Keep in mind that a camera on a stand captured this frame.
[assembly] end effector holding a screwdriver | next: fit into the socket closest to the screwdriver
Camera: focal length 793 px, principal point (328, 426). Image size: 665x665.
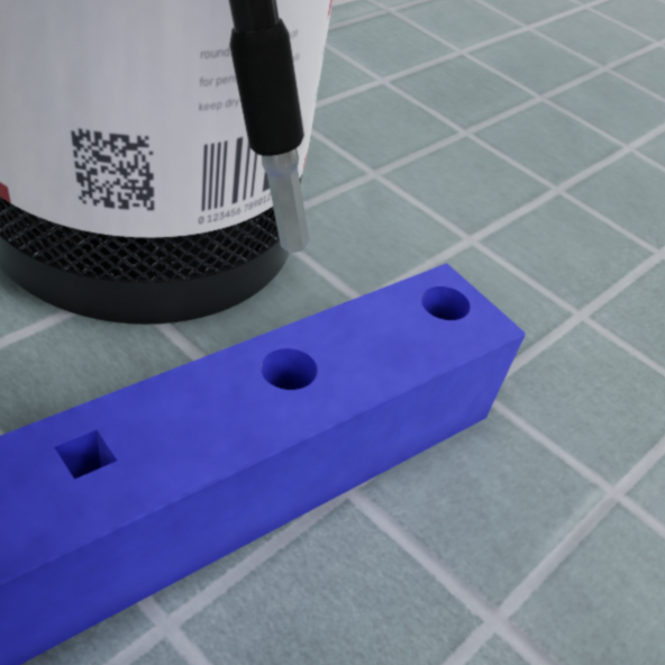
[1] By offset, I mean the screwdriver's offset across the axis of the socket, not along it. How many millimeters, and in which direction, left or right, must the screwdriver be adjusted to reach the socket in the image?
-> 2 mm, right

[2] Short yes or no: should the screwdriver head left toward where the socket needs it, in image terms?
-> No

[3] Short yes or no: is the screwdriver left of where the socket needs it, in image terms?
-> Yes

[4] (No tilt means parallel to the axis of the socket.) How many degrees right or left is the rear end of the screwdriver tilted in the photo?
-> 17.6° left.

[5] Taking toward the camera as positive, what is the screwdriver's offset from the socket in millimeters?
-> 4 mm

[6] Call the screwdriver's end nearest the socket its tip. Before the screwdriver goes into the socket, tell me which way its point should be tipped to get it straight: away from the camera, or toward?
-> Away

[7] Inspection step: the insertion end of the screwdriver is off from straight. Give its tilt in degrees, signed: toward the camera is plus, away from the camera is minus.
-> 9.0°
